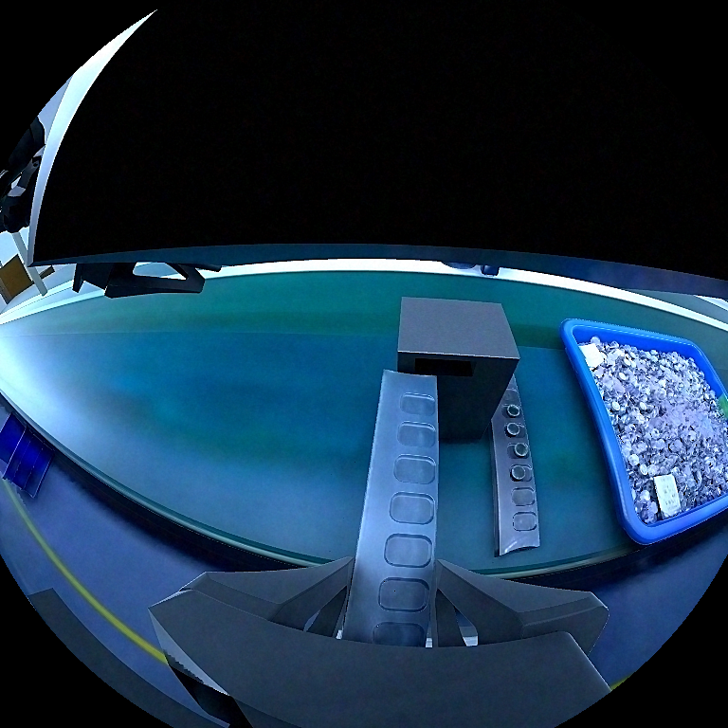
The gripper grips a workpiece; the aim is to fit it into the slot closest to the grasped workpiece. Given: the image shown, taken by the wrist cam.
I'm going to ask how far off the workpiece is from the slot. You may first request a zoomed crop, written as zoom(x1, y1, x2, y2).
zoom(250, 270, 540, 560)
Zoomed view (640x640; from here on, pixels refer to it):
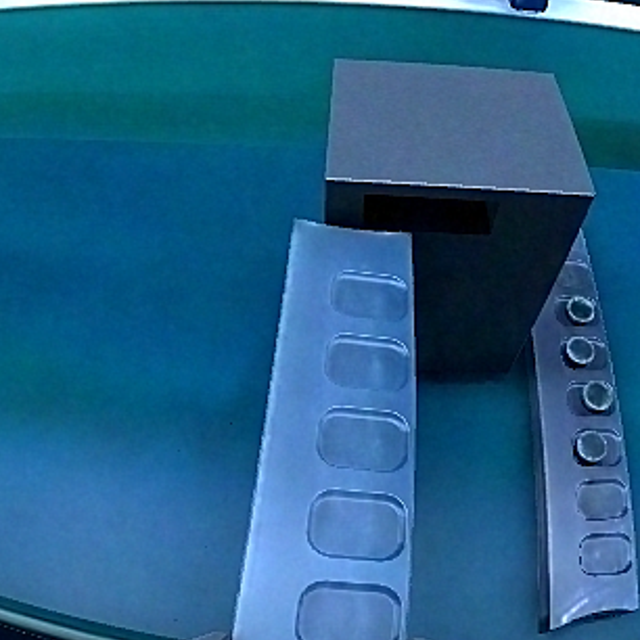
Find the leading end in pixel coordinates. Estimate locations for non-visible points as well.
(350, 236)
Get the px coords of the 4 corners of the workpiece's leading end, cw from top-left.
(294, 217), (411, 231), (403, 255), (291, 240)
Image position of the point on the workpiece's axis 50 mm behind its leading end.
(341, 390)
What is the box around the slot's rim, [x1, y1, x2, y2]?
[361, 194, 500, 235]
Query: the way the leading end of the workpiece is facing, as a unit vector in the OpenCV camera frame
[0.14, -0.70, 0.70]
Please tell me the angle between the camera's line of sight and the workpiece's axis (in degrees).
47°
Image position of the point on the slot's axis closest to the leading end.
(430, 217)
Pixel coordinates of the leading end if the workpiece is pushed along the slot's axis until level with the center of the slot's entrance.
(350, 234)
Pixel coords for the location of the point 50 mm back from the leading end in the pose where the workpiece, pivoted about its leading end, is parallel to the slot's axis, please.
(340, 394)
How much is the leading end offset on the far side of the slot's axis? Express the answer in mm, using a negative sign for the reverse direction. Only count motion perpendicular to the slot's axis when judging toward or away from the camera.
7.8
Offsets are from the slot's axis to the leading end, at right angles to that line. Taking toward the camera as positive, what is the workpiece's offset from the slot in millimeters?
-7.8 mm
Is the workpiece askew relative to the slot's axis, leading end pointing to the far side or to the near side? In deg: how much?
far side, 2°
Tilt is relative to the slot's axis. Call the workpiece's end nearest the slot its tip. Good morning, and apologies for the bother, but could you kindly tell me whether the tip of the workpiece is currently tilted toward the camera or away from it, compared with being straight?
Away
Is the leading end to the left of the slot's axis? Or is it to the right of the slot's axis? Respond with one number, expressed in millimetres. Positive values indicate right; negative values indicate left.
-22.4
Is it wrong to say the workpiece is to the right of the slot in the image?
Yes
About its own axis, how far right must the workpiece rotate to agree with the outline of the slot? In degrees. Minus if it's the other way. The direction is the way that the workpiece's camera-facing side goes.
-6
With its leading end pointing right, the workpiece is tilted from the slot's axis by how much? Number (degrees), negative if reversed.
0
